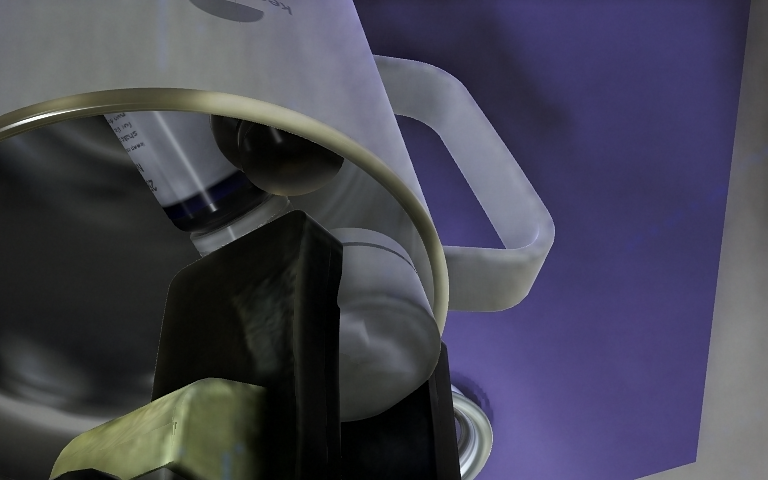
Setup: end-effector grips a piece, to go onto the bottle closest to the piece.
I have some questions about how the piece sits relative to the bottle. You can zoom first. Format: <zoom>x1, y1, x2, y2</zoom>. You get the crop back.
<zoom>80, 0, 530, 450</zoom>
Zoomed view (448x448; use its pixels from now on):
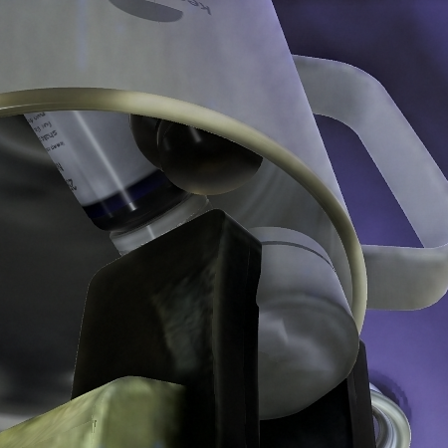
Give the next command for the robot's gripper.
Tilt the piece's rear end 3.4° to the left and 3.1° away from the viewer, pivoting on its leading end. Move the piece 2 mm to the left and 2 mm toward the viewer. Then guide it straight on.
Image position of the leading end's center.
(254, 290)
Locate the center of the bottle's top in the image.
(212, 154)
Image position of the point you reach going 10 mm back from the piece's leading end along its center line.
(271, 343)
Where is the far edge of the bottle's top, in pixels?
(221, 194)
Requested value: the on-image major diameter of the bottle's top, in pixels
105 px
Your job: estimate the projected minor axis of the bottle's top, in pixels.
84 px
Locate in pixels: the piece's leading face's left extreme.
(174, 310)
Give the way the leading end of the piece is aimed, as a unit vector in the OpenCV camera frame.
[-0.25, -0.61, 0.75]
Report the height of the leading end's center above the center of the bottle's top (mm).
28 mm
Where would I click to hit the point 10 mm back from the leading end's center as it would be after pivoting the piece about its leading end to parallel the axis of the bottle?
(266, 347)
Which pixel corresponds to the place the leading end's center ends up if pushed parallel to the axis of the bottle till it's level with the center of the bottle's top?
(226, 160)
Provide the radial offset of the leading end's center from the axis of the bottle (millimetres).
3 mm
